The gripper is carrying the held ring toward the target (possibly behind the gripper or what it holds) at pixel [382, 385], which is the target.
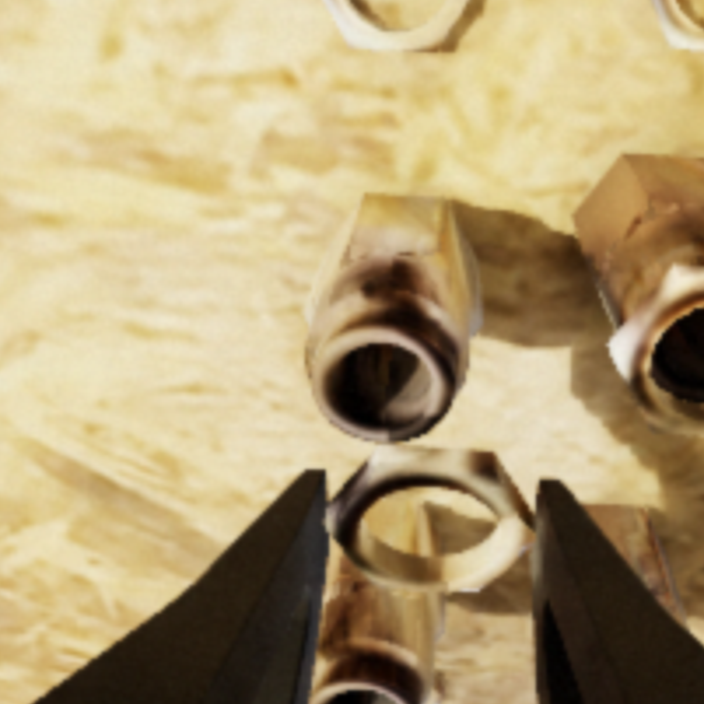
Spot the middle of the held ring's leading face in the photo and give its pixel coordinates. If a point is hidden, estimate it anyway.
[431, 512]

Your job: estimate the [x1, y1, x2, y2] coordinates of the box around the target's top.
[309, 322, 455, 443]

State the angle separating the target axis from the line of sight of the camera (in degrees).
35

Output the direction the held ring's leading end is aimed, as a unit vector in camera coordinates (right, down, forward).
[0.03, -0.55, 0.83]

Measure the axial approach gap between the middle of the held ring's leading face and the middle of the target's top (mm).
12.9

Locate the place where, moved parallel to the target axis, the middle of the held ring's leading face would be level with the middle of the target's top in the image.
[434, 451]

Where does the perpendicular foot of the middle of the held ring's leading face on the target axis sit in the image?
[374, 441]

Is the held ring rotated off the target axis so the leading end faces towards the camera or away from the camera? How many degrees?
8 degrees towards

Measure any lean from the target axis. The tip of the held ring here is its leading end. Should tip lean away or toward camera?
away

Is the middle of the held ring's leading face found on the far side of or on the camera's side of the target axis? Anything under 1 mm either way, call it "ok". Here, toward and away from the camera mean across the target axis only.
far side

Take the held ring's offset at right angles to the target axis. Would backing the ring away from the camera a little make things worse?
Yes
